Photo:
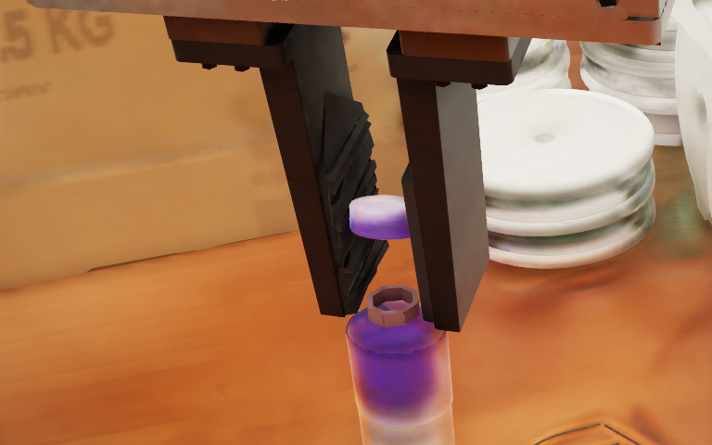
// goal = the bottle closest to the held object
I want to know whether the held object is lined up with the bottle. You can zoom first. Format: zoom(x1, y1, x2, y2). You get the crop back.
zoom(300, 170, 490, 360)
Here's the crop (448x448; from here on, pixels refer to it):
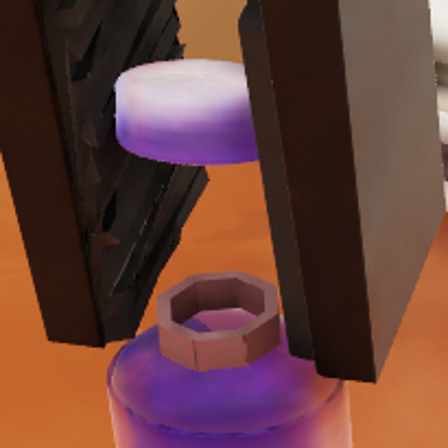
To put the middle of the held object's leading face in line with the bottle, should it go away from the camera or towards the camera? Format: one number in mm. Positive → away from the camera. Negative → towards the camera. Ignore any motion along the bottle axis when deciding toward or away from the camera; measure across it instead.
-3.5
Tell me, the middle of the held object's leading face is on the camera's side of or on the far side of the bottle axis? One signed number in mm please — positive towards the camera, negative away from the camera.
-3.5
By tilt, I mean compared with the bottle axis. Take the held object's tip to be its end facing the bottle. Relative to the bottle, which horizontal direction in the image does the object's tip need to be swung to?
Right
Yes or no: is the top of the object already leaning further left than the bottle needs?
no
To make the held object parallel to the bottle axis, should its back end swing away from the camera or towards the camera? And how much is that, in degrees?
towards, 13°
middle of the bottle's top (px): (217, 305)
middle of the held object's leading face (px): (200, 144)
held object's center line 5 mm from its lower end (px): (201, 98)
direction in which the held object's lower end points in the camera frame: [0.01, 0.96, 0.29]
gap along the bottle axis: 17.5 mm
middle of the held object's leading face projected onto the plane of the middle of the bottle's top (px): (217, 286)
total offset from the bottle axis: 3.5 mm
